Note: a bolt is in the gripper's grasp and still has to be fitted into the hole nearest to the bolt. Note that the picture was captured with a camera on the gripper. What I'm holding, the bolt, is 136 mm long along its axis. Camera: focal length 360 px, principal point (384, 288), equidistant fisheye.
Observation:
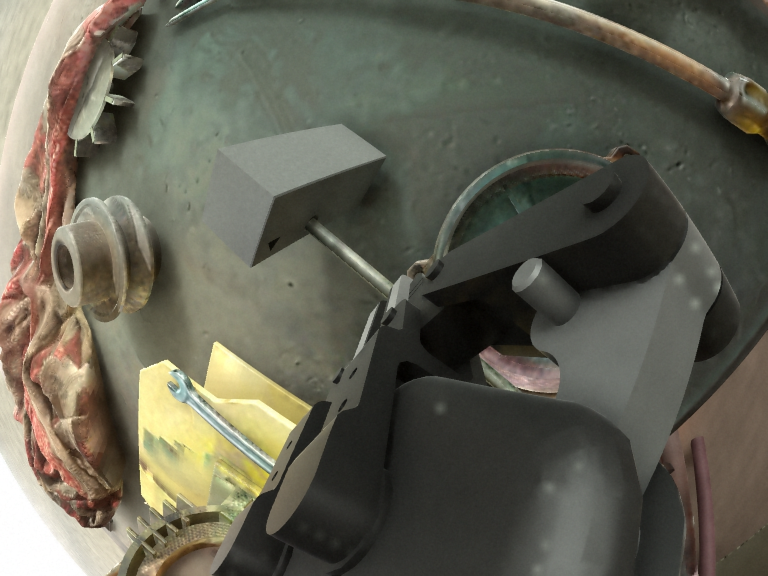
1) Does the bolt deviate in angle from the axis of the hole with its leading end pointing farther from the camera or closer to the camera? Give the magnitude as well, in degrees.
Closer, 1°

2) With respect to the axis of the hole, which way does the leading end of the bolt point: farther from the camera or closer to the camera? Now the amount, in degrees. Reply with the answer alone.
Closer, 1°

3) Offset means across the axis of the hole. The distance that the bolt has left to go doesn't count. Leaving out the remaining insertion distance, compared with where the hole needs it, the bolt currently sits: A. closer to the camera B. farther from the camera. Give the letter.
A

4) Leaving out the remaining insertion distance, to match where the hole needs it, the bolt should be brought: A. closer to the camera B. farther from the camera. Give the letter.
B

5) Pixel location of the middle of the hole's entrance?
(311, 222)

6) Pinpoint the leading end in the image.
(309, 224)

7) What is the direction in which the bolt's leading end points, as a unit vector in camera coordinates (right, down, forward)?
[-0.77, -0.64, 0.04]

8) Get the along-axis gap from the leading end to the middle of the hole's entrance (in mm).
1.3 mm

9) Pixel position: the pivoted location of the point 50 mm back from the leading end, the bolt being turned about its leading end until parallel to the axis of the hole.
(407, 306)

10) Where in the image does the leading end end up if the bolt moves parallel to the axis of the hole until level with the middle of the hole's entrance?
(307, 222)

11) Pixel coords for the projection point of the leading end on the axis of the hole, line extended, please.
(313, 224)
